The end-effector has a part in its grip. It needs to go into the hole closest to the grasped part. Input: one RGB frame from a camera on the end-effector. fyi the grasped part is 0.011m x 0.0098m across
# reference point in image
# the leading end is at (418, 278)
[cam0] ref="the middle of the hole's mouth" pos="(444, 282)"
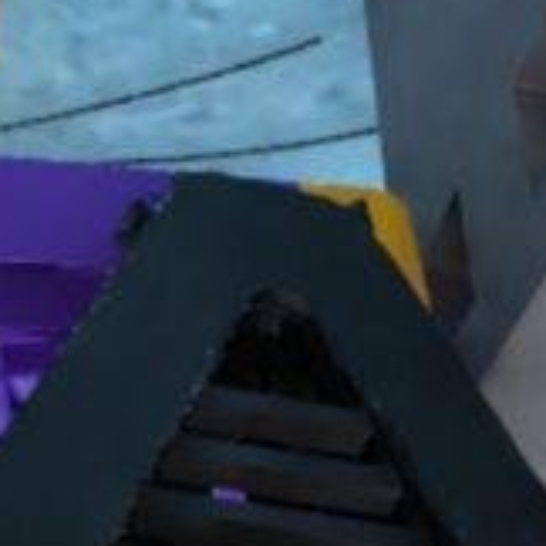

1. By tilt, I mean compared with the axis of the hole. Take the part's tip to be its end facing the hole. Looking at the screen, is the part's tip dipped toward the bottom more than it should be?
No
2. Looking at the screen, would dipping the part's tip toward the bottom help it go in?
Yes
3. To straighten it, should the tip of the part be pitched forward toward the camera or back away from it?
The tip should be pitched forward toward the camera.
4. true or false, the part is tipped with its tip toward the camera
false
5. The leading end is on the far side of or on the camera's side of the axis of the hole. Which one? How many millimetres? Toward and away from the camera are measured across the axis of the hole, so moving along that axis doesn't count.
3.0 mm to the camera's side
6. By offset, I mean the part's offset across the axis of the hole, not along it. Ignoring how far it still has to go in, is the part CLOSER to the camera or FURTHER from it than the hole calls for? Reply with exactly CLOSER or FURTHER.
CLOSER
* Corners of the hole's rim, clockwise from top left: (457, 187), (475, 301), (431, 377), (417, 264)
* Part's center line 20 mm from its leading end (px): (187, 259)
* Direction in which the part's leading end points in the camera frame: [0.98, 0.09, 0.17]
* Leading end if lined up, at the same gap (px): (407, 276)
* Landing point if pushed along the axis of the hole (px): (456, 284)
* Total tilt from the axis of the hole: 4°
